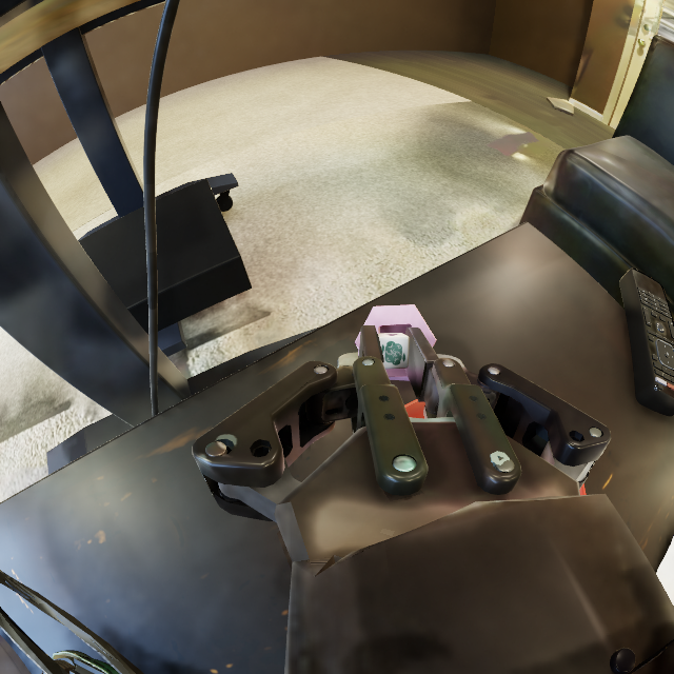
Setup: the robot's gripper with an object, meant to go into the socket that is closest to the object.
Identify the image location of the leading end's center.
(387, 347)
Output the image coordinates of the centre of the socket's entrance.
(395, 341)
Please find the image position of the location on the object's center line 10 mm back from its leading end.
(391, 351)
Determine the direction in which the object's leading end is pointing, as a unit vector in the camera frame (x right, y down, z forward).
[-0.01, -0.13, 0.99]
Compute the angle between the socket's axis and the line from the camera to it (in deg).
3
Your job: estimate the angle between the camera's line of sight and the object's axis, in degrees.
13
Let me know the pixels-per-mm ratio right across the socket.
1.8
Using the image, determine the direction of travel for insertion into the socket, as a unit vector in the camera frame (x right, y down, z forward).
[0.21, -0.03, 0.98]
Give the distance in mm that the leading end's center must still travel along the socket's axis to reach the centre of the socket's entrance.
Can't tell exactly when looking along the axis: about 0 to 16 mm. A look from the side would settle it.
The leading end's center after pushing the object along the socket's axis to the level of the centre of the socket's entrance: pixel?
(388, 347)
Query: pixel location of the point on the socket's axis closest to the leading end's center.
(394, 341)
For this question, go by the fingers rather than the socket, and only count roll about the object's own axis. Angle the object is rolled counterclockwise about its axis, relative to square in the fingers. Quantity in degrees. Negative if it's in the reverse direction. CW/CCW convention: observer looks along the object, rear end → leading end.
2
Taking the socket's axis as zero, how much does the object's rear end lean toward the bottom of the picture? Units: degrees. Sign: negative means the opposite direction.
6
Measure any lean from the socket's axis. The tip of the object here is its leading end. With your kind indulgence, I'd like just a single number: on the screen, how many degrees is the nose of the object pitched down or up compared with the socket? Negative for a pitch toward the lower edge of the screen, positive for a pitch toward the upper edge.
+6°
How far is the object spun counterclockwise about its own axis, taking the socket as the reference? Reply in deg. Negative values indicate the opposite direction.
-3
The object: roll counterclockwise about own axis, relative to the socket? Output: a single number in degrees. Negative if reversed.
-3
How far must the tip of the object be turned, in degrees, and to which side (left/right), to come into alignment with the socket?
13 degrees, right
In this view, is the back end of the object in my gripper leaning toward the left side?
No
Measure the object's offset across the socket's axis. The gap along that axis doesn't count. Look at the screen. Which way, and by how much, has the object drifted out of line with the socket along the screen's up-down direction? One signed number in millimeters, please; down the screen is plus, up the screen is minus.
+3.3 mm
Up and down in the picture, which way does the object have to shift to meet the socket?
Up
